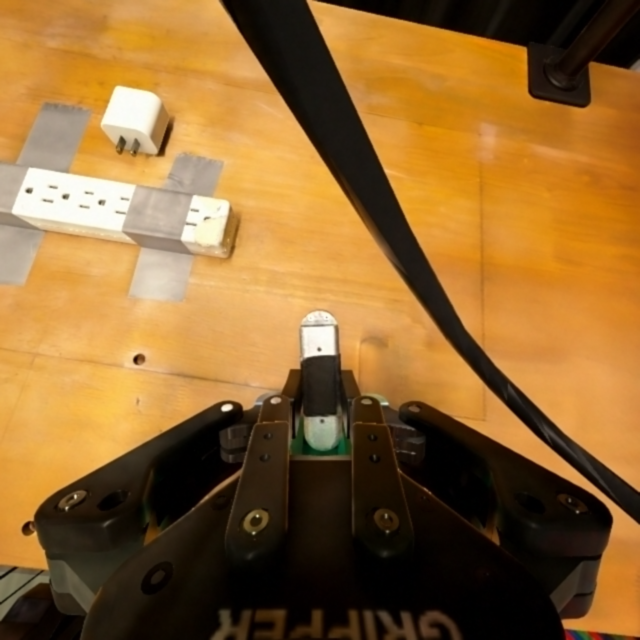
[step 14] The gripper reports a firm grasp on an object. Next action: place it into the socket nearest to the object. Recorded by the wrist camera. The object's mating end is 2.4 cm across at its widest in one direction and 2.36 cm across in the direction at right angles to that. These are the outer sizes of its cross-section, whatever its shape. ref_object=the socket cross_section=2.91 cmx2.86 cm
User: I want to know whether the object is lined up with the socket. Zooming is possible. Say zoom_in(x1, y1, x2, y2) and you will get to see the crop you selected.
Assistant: zoom_in(230, 320, 420, 510)
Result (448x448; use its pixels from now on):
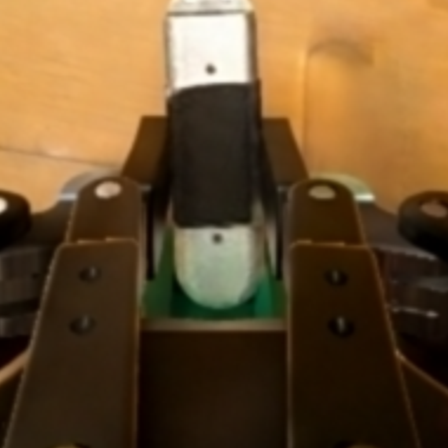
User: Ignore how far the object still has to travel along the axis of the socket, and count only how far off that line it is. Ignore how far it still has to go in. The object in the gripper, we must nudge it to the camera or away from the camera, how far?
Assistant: Away from the camera, 2.8 mm.
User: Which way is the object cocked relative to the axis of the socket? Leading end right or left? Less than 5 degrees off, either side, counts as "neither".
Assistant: Right
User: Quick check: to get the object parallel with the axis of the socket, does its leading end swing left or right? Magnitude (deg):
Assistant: 14 degrees left
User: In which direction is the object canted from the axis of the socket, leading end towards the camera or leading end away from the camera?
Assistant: Towards
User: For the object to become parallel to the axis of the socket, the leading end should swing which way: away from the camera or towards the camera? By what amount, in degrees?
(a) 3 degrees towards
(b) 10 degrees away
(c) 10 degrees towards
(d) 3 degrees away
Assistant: b
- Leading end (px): (221, 285)
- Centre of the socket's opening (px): (221, 288)
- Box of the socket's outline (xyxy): [168, 244, 274, 339]
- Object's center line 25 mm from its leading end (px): (217, 202)
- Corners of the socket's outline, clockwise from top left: (176, 244), (266, 257), (274, 339), (168, 325)
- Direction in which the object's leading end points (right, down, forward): [0.04, 0.99, 0.14]
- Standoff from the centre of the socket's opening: 0.0037 m
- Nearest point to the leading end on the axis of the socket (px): (223, 278)
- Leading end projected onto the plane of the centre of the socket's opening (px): (218, 295)
